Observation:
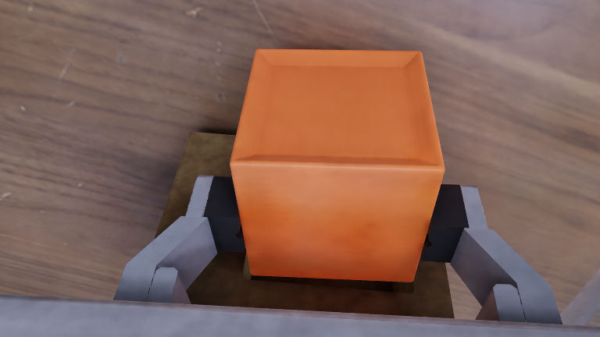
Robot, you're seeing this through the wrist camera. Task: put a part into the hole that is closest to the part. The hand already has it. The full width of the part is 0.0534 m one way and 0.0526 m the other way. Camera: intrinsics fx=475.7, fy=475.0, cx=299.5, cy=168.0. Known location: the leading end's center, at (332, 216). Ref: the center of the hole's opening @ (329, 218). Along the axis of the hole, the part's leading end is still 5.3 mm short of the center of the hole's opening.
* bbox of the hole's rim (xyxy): [241, 158, 414, 293]
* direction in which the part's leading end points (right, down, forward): [0.03, 0.69, 0.73]
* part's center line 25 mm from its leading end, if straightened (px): (340, 169)
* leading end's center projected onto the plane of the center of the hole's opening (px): (331, 225)
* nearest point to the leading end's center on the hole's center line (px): (331, 209)

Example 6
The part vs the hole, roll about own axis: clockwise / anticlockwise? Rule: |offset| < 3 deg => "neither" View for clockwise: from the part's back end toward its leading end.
neither

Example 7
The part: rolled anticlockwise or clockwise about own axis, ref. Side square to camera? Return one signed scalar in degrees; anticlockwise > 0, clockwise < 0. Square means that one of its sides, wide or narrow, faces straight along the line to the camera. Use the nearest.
1

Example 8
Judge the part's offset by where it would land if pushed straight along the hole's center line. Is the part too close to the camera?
Yes.

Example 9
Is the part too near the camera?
Yes

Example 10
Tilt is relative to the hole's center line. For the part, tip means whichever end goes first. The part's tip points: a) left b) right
b

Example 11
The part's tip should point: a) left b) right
a
